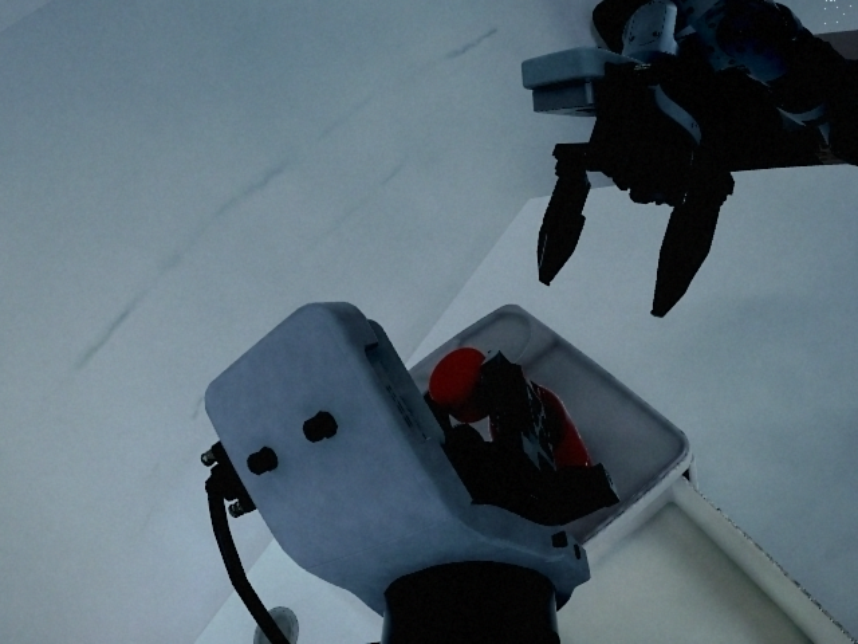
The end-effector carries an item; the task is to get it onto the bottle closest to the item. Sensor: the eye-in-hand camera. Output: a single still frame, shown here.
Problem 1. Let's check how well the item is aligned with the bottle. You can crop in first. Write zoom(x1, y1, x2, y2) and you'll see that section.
zoom(410, 340, 550, 480)
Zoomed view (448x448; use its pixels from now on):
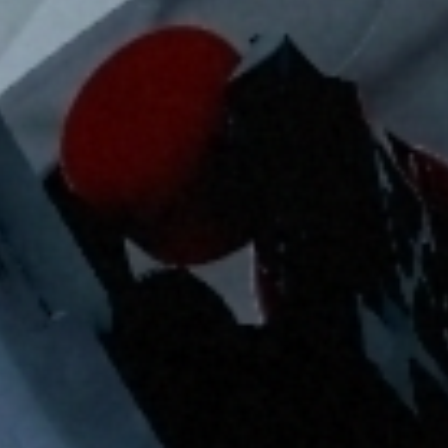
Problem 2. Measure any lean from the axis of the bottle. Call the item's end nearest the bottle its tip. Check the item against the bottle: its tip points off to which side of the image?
Right
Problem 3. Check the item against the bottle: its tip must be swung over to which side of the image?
Left
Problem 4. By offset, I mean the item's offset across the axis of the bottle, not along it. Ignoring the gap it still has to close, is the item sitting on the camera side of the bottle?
Yes
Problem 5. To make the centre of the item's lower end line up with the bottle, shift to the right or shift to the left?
Right
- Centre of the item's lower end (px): (215, 178)
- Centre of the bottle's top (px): (290, 131)
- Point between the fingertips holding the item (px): (184, 95)
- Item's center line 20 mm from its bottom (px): (139, 105)
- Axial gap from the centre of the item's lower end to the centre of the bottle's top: 4.1 mm
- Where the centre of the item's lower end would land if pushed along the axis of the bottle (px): (227, 194)
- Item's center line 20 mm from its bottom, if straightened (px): (152, 91)
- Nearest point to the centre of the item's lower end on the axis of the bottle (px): (279, 114)
